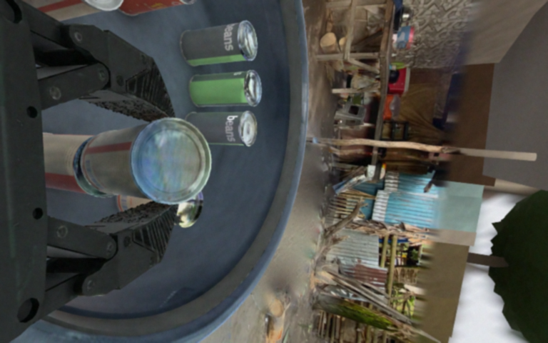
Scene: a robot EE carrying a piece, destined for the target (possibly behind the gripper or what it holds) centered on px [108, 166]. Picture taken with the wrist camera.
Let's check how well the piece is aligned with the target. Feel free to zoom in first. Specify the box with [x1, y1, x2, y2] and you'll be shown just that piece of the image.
[30, 30, 260, 260]
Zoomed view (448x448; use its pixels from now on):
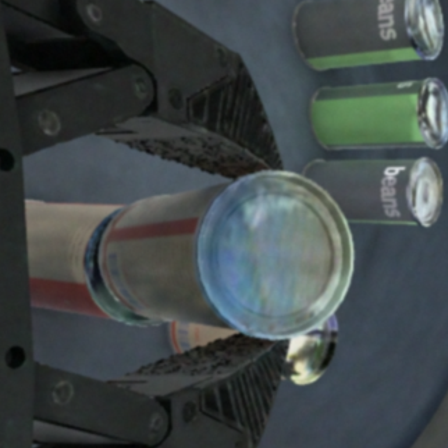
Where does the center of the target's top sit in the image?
(153, 264)
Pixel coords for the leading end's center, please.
(171, 258)
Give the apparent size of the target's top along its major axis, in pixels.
124
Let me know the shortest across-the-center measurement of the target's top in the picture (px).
116
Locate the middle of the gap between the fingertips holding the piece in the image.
(277, 255)
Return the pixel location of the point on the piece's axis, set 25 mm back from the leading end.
(197, 257)
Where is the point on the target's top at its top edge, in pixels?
(160, 203)
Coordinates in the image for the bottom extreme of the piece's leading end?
(166, 320)
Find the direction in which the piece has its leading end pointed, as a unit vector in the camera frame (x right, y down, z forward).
[-0.76, -0.01, 0.65]
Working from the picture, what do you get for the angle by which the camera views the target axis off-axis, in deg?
36
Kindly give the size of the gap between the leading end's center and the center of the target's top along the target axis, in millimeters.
9.9
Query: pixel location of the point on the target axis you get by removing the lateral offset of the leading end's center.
(170, 266)
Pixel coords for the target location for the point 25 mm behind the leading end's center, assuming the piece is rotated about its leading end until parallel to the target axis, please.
(216, 262)
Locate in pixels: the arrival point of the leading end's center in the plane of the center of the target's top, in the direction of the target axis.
(155, 256)
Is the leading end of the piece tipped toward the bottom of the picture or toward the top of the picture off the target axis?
Down
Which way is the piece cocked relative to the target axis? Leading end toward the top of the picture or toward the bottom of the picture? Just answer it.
Down
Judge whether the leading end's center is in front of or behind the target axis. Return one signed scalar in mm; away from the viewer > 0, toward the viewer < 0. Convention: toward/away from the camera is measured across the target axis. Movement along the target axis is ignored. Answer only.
0.2
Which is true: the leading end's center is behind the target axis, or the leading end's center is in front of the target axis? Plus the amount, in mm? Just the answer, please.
0.2 mm behind
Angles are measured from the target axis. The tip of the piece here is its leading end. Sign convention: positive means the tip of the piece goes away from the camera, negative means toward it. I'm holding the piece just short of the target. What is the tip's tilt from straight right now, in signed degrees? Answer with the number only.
18
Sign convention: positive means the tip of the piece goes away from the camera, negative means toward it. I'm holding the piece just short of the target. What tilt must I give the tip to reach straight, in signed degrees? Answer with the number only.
-18
